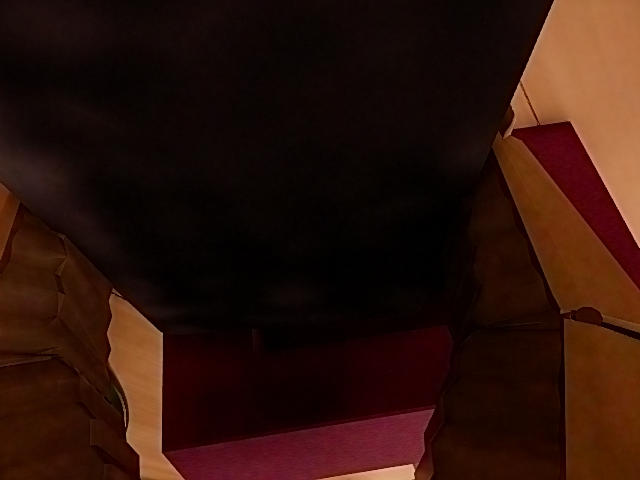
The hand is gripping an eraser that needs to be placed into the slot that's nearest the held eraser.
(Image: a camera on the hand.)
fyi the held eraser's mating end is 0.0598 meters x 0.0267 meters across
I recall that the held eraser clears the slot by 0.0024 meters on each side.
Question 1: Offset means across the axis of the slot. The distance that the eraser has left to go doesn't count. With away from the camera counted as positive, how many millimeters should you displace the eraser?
5.6 mm
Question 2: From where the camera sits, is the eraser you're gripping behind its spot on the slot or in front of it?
In front
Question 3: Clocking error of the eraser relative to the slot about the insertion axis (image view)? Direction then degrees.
CW 4 deg
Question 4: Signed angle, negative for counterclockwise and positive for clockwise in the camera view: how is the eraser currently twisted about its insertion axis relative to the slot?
4°
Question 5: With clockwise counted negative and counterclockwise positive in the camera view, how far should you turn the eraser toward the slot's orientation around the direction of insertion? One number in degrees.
+4°
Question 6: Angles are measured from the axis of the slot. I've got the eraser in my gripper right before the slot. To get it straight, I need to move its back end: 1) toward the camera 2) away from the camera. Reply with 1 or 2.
2
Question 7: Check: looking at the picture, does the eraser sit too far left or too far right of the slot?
Too far left
